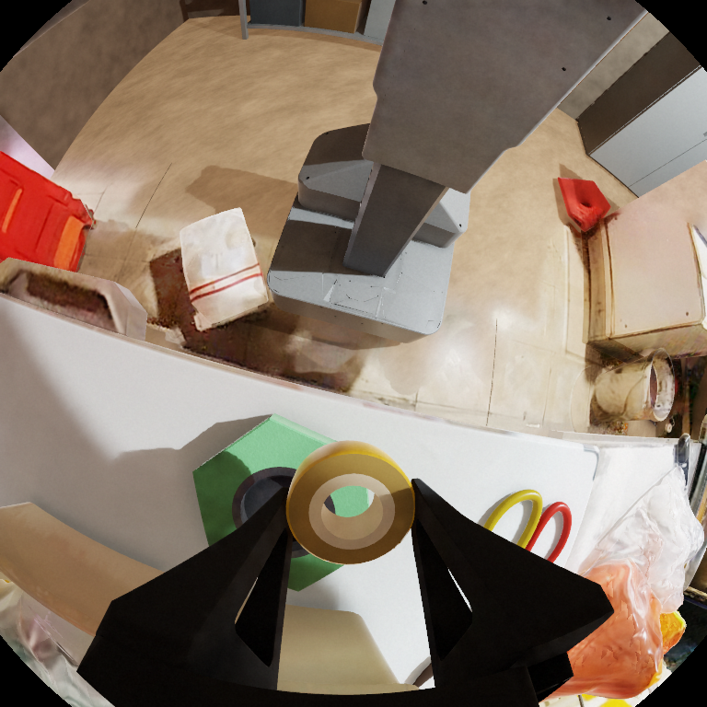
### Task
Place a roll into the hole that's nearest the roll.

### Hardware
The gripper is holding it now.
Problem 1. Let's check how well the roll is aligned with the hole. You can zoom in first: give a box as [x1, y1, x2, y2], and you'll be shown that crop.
[210, 340, 490, 620]
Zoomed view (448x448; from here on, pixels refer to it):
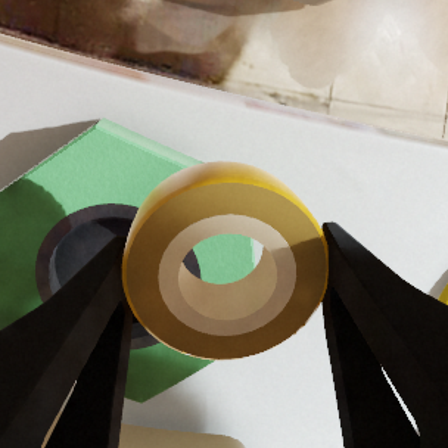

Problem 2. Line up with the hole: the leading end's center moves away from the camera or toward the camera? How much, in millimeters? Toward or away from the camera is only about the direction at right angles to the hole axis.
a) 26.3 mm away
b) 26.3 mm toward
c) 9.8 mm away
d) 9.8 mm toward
a

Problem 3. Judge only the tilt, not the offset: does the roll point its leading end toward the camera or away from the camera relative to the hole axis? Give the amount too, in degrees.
0°

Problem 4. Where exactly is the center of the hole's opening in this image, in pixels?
(117, 281)

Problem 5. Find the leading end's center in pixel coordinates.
(221, 246)

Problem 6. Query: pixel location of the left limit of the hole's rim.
(48, 279)

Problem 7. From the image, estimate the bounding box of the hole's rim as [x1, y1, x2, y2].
[48, 217, 187, 339]

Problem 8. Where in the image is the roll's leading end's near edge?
(220, 159)

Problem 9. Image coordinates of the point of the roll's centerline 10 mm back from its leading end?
(224, 262)

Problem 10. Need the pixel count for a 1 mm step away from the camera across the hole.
2.7

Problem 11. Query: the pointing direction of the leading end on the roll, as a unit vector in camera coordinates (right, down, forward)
[-0.09, 0.08, 0.99]

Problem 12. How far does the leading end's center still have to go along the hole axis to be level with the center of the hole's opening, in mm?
38.6 mm

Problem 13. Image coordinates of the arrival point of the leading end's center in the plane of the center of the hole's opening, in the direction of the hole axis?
(205, 204)
